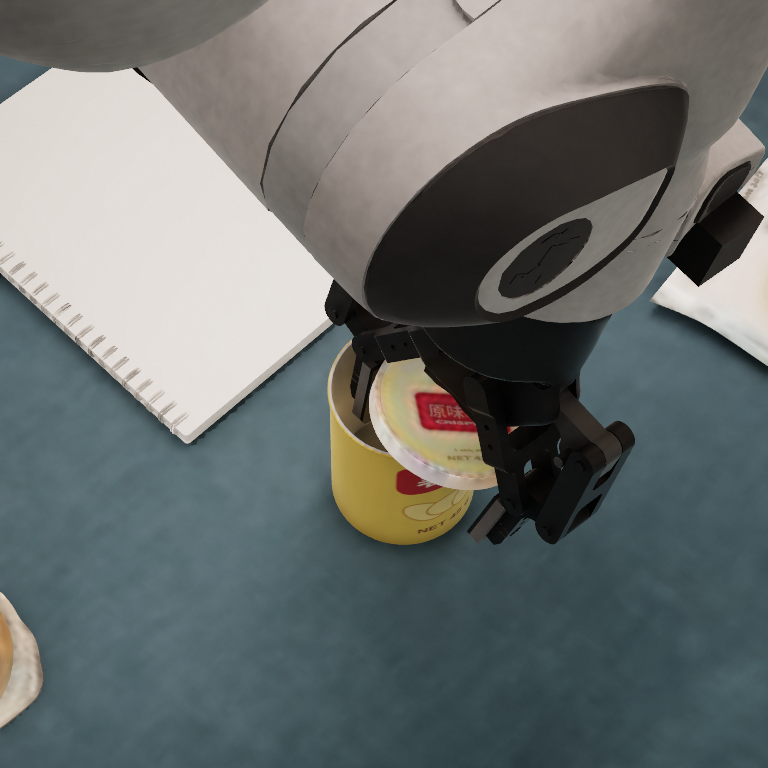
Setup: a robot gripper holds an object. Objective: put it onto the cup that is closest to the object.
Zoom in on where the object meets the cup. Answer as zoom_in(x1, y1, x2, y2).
zoom_in(270, 230, 710, 670)
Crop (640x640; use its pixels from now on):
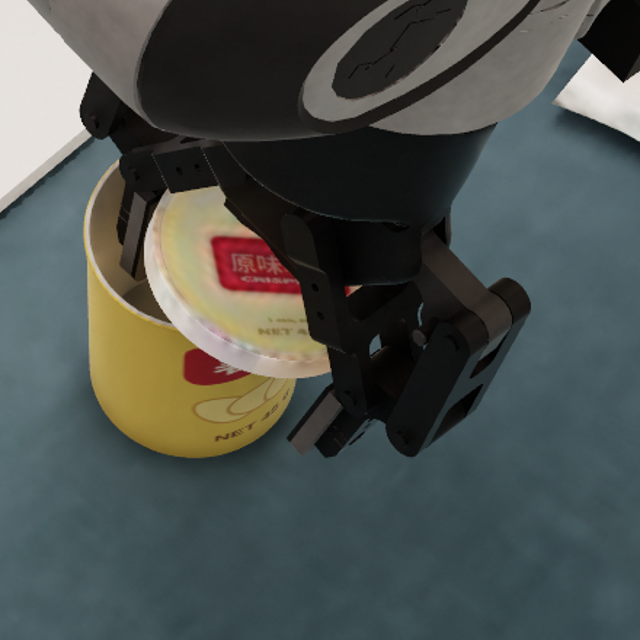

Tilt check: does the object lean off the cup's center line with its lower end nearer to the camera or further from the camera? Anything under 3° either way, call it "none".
Nearer

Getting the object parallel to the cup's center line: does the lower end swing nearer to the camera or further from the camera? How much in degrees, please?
8° further

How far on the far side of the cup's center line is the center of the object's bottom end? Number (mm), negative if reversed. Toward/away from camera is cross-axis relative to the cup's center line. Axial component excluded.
-20.4

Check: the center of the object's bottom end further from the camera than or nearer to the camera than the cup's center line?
Nearer

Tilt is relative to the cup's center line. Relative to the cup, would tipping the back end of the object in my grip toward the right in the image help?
No

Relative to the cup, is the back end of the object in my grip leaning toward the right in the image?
Yes
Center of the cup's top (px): x=199, y=229
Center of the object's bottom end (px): x=265, y=273
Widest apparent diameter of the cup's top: 232 px
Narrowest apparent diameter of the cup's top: 198 px
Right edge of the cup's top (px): x=316, y=237
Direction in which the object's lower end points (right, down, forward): [-0.27, 0.59, 0.76]
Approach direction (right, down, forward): [-0.01, 0.50, 0.86]
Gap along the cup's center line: 13.2 mm
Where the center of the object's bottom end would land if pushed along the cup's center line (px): x=263, y=295
